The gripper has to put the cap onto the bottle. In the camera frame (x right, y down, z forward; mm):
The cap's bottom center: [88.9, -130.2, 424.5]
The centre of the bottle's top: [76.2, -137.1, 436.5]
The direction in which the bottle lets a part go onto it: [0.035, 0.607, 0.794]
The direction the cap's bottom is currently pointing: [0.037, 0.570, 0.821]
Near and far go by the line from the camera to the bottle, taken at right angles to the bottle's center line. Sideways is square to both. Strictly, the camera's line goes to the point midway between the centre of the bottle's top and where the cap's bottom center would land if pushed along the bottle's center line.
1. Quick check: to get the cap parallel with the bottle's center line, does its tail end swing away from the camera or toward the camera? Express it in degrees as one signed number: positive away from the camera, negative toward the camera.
2.6
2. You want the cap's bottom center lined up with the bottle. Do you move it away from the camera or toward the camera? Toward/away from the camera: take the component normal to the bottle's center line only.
away
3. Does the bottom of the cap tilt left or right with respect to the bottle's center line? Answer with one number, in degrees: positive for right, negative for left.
-0.4
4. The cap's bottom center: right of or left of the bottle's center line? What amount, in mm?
right, 15 mm
